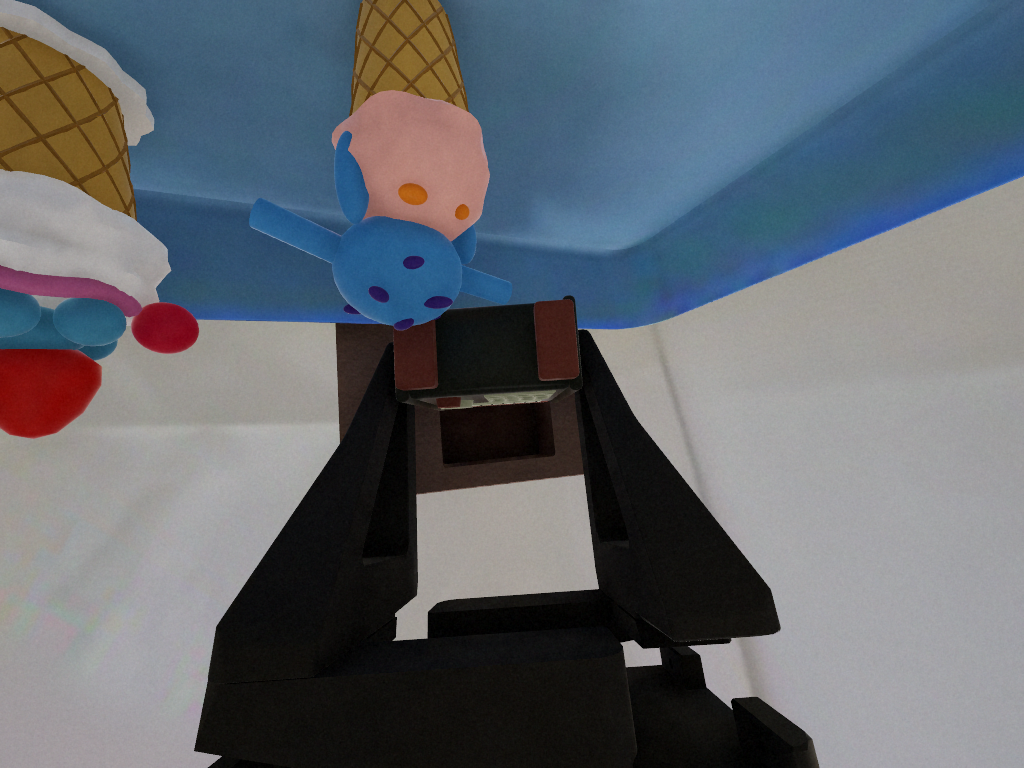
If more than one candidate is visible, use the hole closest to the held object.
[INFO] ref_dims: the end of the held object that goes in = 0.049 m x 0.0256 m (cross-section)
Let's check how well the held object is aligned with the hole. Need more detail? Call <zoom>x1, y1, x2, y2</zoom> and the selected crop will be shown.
<zoom>380, 250, 670, 540</zoom>
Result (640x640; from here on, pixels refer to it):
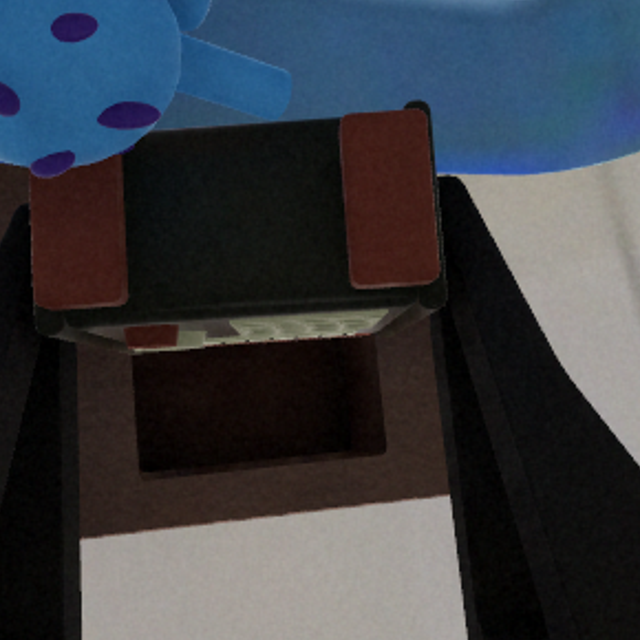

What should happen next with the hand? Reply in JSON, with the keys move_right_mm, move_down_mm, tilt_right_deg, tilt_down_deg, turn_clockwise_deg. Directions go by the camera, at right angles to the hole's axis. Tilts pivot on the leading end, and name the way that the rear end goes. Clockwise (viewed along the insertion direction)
{"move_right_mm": 3.8, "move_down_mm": 21.5, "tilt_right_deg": 11, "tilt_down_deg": -2, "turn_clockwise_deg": -1}
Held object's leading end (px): (257, 278)
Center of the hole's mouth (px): (260, 398)
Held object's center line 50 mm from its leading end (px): (239, 228)
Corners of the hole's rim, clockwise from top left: (129, 340), (373, 321), (387, 454), (139, 481)
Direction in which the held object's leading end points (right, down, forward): [0.01, 0.11, 0.99]
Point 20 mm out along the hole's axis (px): (276, 395)

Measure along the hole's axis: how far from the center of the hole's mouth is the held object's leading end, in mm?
Hard to tell from nearly end-on: about 18 to 37 mm. A look from the side would settle it.
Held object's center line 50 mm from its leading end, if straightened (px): (310, 215)
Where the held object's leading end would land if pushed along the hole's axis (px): (243, 295)
